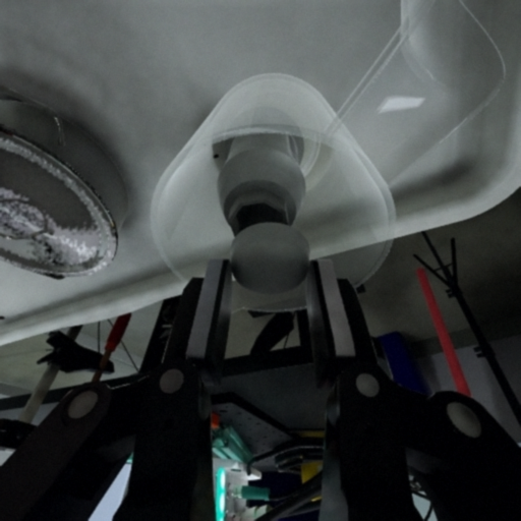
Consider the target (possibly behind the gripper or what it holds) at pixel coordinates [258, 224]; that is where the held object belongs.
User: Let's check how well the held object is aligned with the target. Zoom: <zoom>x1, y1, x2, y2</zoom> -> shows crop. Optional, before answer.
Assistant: <zoom>230, 160, 370, 300</zoom>
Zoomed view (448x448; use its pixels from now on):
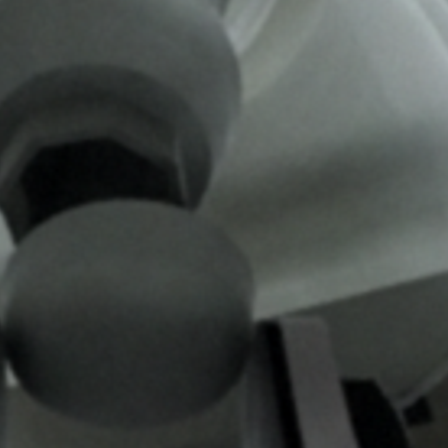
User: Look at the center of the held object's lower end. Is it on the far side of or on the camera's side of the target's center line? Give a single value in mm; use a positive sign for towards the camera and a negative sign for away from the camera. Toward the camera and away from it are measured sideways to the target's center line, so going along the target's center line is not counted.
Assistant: -5.1
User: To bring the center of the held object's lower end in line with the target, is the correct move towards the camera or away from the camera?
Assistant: Towards
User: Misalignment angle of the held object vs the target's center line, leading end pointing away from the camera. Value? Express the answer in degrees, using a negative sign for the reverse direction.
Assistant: 1
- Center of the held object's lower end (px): (127, 301)
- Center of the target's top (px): (92, 207)
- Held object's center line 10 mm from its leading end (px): (126, 364)
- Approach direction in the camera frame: [0.04, -0.72, 0.69]
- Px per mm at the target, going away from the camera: 6.4
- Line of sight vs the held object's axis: 44°
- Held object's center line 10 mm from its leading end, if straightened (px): (126, 366)
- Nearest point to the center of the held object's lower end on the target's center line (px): (88, 268)
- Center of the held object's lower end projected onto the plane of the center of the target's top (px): (128, 241)
